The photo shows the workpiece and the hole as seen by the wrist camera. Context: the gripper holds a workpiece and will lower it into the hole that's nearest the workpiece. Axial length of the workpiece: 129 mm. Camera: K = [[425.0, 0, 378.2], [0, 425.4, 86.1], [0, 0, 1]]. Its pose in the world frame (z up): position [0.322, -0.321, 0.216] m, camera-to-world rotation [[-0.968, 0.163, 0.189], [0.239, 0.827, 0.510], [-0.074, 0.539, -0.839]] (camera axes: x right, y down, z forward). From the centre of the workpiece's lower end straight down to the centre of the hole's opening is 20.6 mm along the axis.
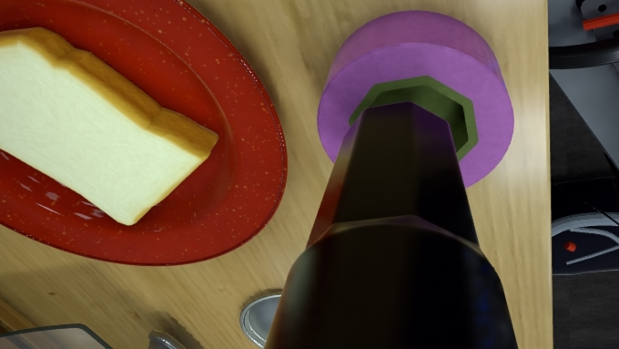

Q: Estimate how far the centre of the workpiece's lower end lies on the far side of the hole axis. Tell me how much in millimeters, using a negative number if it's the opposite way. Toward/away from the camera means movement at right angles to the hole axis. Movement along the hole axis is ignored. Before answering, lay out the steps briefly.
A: Leading end at (399, 145), hole at (413, 131)
Gap along the axis ≈ 20.6 mm
Pushed straight in, it lands at (400, 119)
Its miss has a component of 10.9 px towards the camera
Scale that way ≈ 1.52 px/mm
Offset = 10.9 / 1.52 = 7.2 mm
So: -7.2
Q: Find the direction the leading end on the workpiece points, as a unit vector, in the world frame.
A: [0.01, 0.00, -1.00]
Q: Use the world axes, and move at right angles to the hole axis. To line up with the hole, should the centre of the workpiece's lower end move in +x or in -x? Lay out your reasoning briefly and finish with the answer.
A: Move right ≈ 7.0 mm, along [-0.97, 0.23, 0.00]
Move away from the camera ≈ 7.2 mm, along [0.23, 0.97, 0.00]
x: 7.0 × -0.97 + 7.2 × 0.23 = -5.1 mm
So: -x
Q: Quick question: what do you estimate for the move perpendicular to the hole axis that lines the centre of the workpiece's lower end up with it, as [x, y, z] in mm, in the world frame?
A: [-5.2, 8.5, 0.0]
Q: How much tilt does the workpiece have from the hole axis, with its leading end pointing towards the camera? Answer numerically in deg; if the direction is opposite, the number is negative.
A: 0
